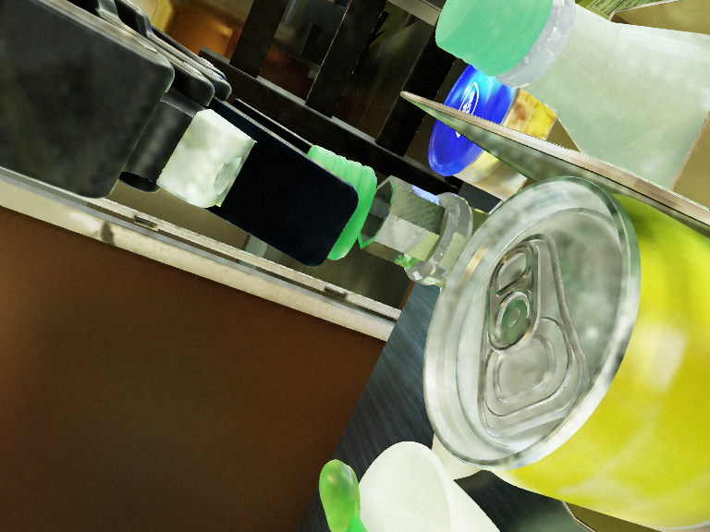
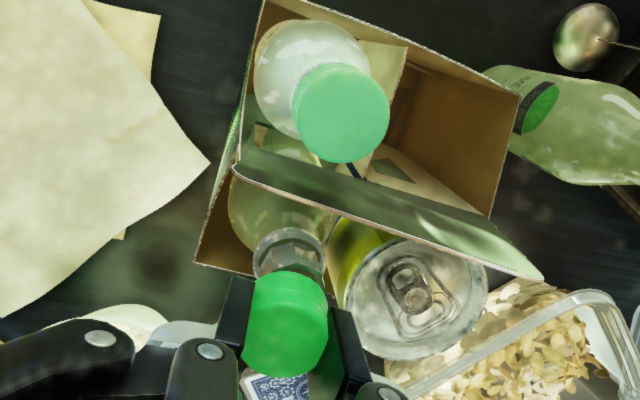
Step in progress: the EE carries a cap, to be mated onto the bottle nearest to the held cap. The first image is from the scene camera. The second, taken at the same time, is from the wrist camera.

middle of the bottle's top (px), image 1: (375, 212)
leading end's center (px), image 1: (358, 216)
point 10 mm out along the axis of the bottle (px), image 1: (341, 196)
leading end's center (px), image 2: (285, 304)
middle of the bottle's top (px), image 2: (293, 291)
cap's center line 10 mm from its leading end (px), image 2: (283, 325)
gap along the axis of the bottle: 0.0032 m
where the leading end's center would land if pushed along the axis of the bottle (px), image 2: (284, 298)
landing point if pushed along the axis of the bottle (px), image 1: (368, 221)
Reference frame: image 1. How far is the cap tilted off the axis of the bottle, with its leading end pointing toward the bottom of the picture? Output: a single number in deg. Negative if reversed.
-1
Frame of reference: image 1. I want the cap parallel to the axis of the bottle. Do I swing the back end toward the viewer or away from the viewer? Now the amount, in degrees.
toward, 6°
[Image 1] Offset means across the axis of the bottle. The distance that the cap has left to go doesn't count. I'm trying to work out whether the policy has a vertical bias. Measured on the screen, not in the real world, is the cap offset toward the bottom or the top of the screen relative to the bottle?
Bottom
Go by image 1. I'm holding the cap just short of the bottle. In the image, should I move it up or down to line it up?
up
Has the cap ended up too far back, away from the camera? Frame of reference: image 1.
Yes
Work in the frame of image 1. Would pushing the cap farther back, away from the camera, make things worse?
Yes
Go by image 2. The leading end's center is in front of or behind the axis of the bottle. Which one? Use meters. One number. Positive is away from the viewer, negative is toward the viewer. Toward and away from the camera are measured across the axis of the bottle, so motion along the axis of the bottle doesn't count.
0.0022
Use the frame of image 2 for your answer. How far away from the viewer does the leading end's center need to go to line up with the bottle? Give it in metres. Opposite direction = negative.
-0.0022
